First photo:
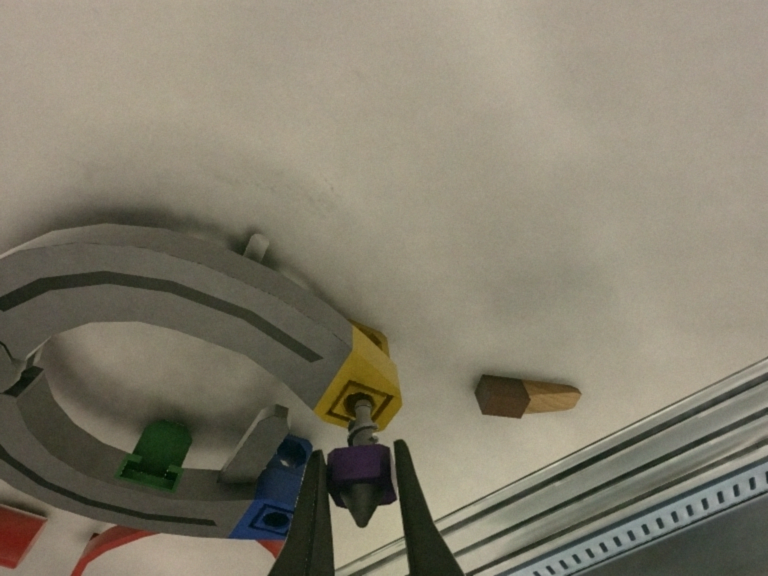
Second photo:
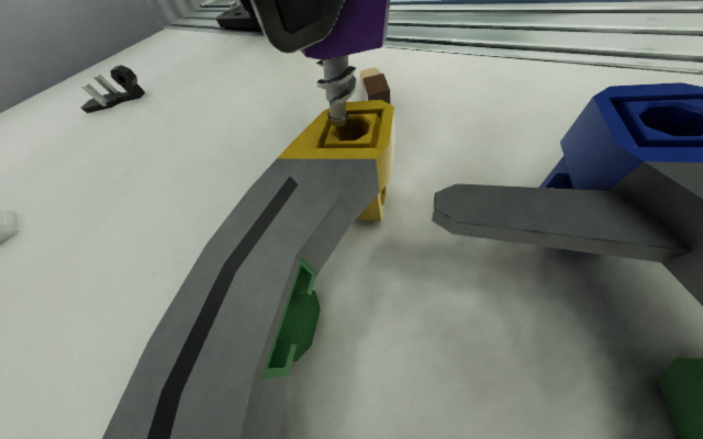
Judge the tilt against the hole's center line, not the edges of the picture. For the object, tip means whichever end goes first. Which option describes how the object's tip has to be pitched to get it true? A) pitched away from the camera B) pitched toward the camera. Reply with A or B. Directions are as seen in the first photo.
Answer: A

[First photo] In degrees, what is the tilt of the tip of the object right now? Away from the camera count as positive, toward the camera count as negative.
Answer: -10°

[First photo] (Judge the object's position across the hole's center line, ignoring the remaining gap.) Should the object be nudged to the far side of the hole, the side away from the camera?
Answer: Yes

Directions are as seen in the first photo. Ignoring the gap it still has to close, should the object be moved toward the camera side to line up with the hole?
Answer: No

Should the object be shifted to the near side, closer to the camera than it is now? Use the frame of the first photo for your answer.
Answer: No

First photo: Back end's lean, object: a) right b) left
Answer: b

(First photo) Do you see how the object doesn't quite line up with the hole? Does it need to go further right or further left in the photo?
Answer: It needs to go further left.

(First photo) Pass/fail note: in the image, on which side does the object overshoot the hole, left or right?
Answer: Right

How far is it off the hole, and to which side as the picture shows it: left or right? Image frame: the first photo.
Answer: 1.8 mm to the right
